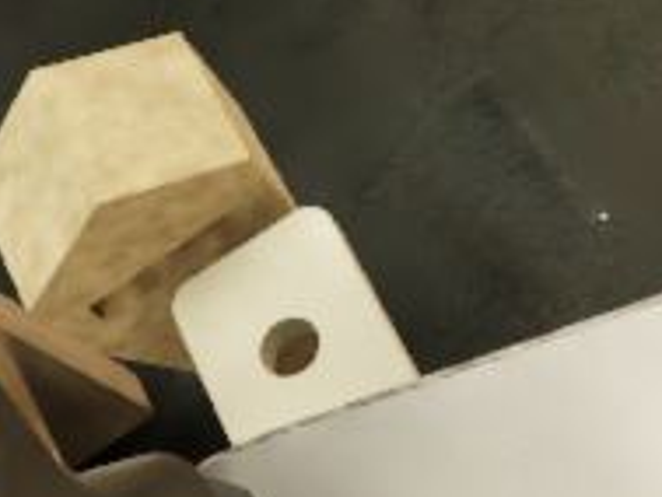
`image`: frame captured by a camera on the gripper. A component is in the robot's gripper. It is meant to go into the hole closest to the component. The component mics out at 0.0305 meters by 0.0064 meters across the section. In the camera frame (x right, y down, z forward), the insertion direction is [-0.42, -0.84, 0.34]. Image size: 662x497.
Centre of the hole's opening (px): [171, 265]
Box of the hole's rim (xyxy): [86, 204, 255, 322]
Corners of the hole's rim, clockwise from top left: [86, 308], [239, 204], [255, 221], [106, 322]
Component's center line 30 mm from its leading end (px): [318, 395]
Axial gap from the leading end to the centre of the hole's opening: 4.7 mm
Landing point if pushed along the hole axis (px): [234, 229]
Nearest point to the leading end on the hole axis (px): [182, 287]
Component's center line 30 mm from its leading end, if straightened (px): [326, 398]
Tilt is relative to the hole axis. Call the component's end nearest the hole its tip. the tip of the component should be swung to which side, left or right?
left
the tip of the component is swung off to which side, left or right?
right
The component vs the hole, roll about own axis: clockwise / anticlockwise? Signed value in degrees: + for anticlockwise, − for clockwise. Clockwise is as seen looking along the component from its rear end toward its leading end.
-1
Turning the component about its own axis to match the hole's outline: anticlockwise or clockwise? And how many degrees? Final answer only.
Anticlockwise, 1°
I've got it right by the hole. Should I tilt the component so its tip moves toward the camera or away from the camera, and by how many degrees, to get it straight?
Tip toward the camera, 5°
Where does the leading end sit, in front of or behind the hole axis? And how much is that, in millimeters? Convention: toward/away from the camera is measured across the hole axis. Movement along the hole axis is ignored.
In front, 0.3 mm
